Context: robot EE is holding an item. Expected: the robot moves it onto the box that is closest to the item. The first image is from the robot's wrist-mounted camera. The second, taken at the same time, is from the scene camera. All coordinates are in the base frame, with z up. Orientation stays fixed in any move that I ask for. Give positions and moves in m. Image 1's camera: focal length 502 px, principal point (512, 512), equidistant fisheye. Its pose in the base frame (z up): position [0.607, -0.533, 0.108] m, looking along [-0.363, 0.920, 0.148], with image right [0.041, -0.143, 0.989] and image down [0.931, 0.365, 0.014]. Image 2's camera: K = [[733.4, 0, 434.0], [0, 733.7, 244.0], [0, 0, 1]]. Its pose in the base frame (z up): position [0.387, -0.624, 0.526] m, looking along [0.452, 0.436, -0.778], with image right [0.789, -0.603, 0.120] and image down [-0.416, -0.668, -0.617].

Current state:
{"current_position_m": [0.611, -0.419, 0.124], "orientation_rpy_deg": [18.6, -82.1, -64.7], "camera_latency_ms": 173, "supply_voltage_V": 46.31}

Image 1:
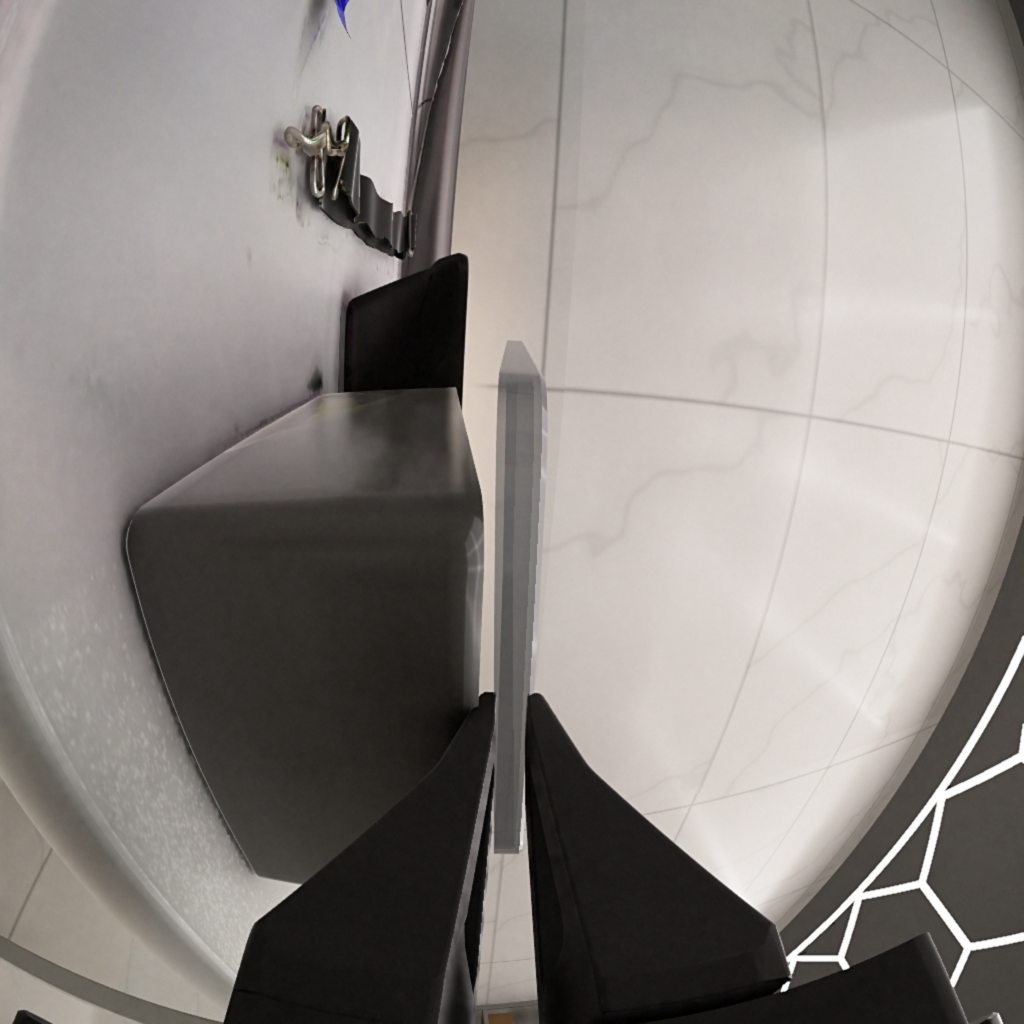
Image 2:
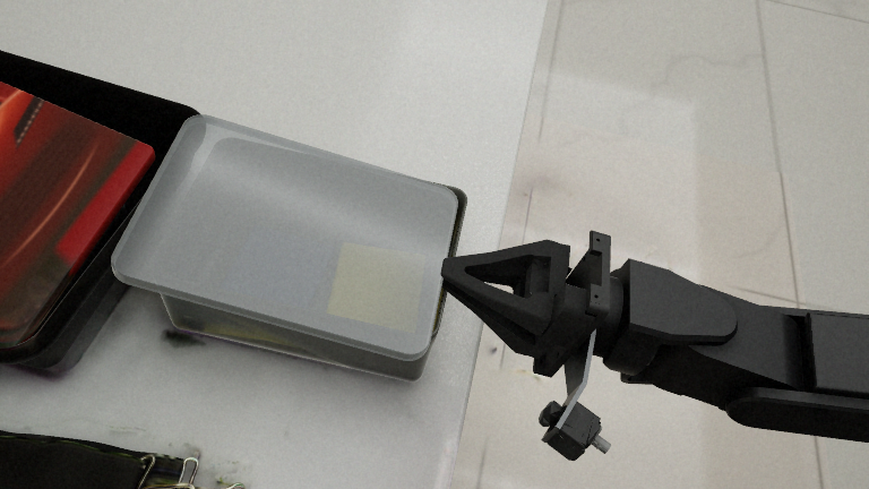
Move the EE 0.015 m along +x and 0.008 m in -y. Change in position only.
[0.015, -0.008, 0.000]
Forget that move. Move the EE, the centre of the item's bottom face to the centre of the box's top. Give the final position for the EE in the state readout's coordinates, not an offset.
[0.632, -0.410, 0.107]
